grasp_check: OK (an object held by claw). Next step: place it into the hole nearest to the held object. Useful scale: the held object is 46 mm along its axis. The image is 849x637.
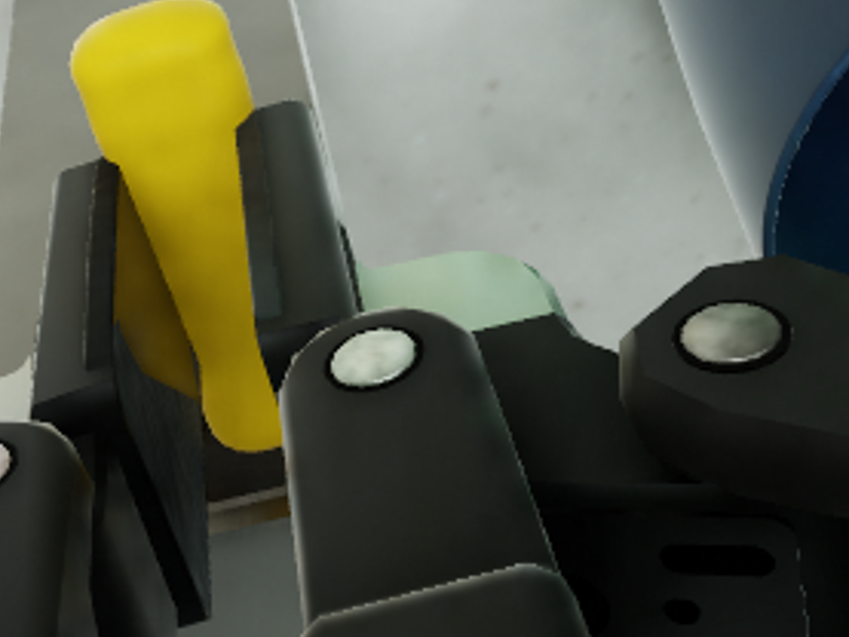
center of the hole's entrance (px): (240, 451)
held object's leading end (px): (285, 427)
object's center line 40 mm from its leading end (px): (160, 72)
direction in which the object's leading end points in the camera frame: [0.28, 0.82, 0.50]
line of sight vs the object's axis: 51 deg
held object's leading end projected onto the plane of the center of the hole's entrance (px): (288, 436)
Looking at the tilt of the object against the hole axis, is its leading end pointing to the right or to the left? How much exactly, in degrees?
0 deg
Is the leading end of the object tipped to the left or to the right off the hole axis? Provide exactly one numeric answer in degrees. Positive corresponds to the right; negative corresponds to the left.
0
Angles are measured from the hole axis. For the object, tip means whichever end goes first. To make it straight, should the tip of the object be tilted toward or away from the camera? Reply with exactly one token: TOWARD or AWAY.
AWAY
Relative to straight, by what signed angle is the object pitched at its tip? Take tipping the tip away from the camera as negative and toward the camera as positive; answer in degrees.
+6°
